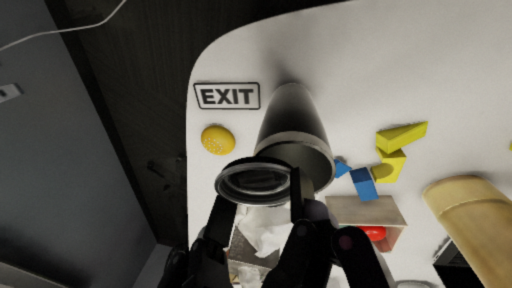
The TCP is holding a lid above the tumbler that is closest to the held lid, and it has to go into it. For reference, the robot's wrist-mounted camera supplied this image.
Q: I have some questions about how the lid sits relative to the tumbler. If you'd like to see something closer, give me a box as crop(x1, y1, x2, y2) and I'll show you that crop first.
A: crop(170, 40, 380, 250)
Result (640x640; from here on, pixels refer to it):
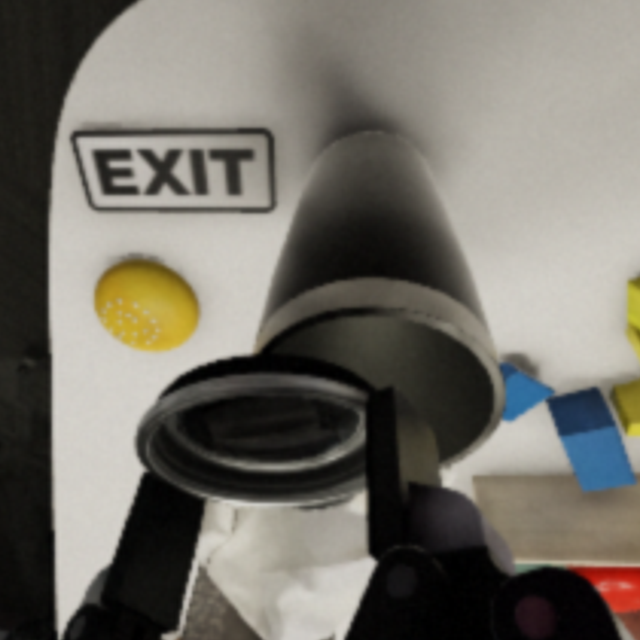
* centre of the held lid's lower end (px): (270, 419)
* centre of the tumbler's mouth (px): (369, 406)
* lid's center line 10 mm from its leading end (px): (270, 453)
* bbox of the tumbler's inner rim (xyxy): [255, 316, 494, 474]
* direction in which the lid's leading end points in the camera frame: [0.01, -0.76, 0.65]
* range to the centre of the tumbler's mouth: 14.8 cm
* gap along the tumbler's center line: 7.2 mm
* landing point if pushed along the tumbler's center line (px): (273, 400)
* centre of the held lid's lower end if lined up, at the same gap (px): (369, 426)
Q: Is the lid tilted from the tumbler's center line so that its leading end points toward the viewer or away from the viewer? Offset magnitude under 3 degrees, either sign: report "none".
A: toward
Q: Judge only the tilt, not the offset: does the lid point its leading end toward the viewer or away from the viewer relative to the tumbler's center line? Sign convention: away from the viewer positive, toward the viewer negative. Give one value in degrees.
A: -10
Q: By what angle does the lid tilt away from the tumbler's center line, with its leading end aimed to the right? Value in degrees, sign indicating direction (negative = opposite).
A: -8
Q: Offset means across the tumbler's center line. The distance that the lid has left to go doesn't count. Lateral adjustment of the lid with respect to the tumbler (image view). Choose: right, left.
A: Right
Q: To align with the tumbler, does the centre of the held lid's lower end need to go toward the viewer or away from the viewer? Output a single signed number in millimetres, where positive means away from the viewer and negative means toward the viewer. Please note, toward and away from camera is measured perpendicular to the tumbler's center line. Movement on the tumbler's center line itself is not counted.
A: -1.7
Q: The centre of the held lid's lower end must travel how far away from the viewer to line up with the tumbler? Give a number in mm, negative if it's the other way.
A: -1.7
